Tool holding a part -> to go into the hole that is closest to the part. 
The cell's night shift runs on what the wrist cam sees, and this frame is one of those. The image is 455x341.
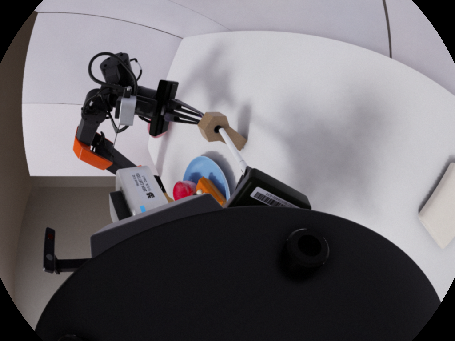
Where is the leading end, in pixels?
(219, 127)
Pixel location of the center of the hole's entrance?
(217, 129)
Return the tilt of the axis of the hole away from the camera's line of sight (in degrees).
40°
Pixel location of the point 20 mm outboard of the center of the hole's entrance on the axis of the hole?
(224, 134)
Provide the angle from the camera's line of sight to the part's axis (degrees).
35°
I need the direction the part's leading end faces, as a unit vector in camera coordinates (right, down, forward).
[-0.34, -0.67, 0.66]
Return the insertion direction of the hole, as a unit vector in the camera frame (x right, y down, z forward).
[-0.55, -0.55, 0.63]
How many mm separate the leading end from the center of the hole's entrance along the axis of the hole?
Unclear from this far: roughly 0 to 4 mm. A closer look would help.
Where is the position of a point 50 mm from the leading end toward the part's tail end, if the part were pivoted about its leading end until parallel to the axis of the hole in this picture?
(237, 140)
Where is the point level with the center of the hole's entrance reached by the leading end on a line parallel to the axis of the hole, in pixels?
(219, 127)
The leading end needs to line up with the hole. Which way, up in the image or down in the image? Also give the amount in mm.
Down, 4.3 mm
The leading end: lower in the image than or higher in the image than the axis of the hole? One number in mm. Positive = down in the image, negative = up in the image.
-4.3
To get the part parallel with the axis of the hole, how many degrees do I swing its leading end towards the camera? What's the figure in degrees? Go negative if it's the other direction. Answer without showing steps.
7
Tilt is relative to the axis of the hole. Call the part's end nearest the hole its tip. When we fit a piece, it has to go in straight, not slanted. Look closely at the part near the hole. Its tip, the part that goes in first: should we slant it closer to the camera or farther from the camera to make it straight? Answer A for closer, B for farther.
A
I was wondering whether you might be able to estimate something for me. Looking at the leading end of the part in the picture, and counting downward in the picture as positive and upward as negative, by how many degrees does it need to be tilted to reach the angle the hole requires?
+12°
